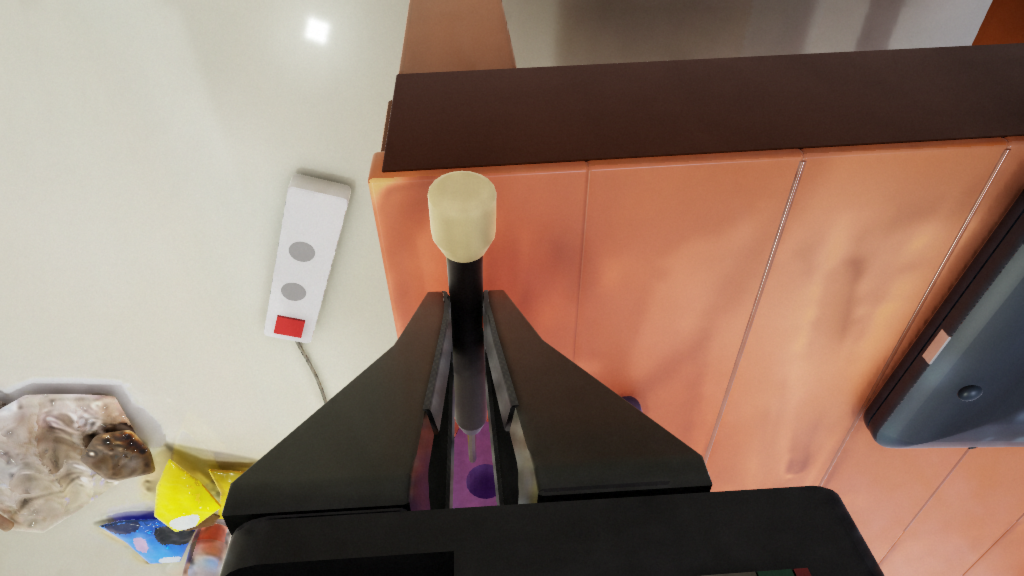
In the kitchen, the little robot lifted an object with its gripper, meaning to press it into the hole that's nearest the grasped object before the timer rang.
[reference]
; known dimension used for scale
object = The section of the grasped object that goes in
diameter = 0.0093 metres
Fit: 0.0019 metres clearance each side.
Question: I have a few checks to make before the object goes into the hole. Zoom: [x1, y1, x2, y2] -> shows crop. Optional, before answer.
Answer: [380, 370, 560, 550]
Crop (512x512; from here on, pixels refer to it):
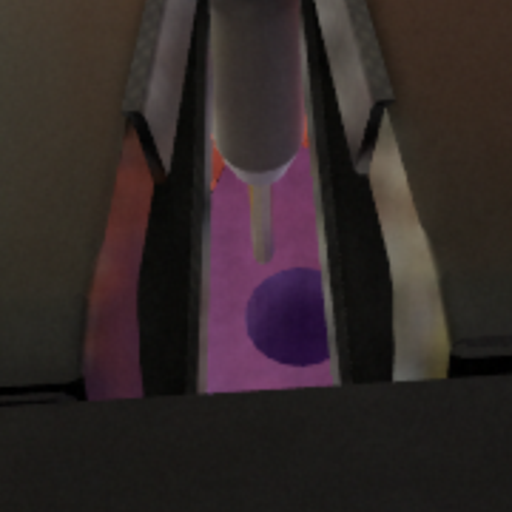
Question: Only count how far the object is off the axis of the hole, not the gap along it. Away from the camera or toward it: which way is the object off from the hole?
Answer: toward
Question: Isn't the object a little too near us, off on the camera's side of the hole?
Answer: Yes
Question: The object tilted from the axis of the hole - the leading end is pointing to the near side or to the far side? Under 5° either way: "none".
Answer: Far side
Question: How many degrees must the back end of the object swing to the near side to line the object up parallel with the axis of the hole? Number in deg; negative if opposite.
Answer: -8
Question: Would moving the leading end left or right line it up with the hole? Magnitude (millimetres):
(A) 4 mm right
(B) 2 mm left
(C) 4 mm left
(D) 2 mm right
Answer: A
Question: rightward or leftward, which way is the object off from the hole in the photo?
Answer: leftward
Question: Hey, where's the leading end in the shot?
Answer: (264, 263)
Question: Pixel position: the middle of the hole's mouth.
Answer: (300, 315)
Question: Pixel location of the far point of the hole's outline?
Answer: (299, 267)
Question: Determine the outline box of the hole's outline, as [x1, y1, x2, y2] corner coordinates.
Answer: [244, 267, 356, 366]
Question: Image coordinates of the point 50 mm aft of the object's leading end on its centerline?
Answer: (254, 13)
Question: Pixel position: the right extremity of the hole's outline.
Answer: (356, 313)
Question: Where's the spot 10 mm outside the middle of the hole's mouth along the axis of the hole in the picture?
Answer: (300, 266)
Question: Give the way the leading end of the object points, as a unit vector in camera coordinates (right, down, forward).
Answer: [-0.03, 0.66, 0.75]
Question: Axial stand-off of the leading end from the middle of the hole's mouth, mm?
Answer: 14 mm
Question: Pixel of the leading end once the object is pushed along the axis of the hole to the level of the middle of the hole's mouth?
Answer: (266, 333)
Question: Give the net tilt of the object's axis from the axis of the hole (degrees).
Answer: 8°
